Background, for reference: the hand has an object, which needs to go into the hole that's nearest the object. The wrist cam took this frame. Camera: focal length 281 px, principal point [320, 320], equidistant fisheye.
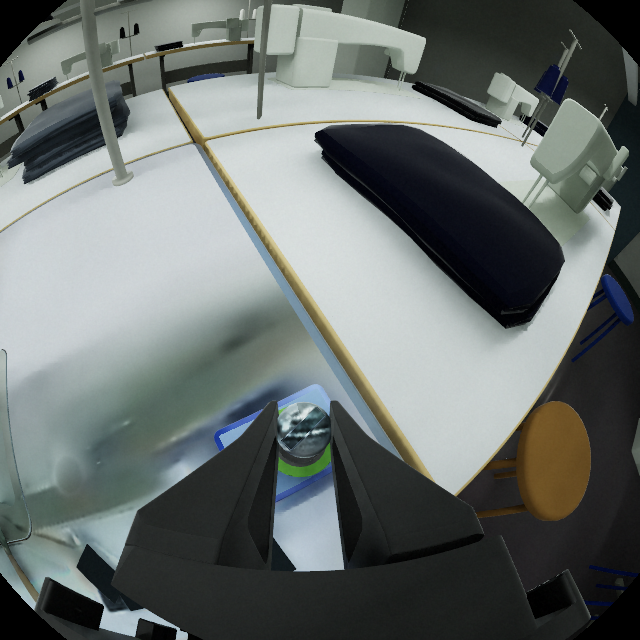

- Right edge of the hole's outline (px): [323, 440]
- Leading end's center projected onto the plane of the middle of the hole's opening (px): [300, 437]
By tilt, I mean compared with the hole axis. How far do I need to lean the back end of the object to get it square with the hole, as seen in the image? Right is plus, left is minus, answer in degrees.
5°
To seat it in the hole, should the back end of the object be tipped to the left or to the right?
right
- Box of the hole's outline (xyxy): [276, 417, 323, 463]
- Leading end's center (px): [304, 431]
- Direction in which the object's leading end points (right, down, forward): [-0.05, 0.49, 0.87]
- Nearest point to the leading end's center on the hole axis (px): [303, 435]
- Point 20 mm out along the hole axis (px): [303, 436]
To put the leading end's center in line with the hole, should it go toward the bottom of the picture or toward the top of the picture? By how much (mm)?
Down, 1.7 mm
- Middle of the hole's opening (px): [299, 440]
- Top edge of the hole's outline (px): [300, 417]
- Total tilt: 5°
